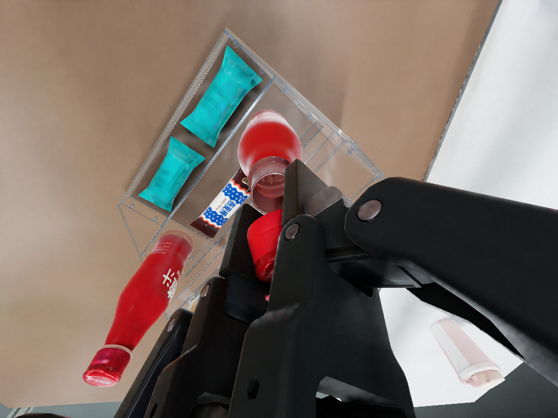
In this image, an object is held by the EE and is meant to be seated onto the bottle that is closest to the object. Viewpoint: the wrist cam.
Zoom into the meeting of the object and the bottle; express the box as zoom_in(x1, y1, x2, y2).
zoom_in(210, 140, 340, 270)
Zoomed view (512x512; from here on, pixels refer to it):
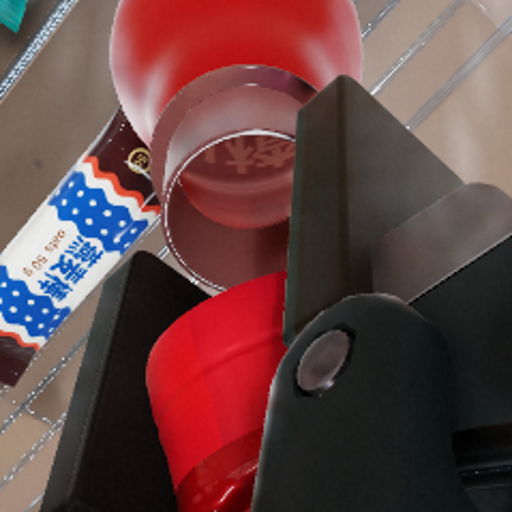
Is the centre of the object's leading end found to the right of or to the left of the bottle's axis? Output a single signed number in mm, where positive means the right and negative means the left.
0.6
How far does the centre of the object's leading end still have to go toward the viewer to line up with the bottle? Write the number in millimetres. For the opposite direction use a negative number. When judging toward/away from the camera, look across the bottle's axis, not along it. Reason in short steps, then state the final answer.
Leading end at (275, 340), bottle at (255, 218)
Gap along the axis ≈ 21.4 mm
Pushed straight on, it lands at (263, 245)
Its miss has a component of 28.5 px away from the viewer
Scale that way ≈ 7.01 px/mm
Offset = 28.5 / 7.01 = 4.1 mm
Final answer: 4.1
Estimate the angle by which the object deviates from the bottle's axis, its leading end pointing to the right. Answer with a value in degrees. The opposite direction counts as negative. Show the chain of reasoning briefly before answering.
Leading end at (275, 340)
10 mm back along its center line: (303, 427)
If it were straight, that would be at (283, 400)
The difference has a component of 17.7 px to the right
At about 10.28 px/mm, that's 17.7 / 10.28 = 1.7 mm
Its back end leans asin(1.7 / 10) = 10° that way, so its leading end points to the left
Final answer: -10
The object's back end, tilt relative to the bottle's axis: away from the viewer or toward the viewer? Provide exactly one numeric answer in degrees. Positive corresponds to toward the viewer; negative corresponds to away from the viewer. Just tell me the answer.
-29
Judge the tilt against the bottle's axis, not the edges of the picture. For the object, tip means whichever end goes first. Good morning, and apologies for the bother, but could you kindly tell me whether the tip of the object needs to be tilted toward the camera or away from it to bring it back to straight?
Away
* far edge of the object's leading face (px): (270, 394)
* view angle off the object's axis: 64°
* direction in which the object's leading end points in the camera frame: [-0.28, -0.82, 0.50]
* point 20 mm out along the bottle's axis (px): (265, 301)
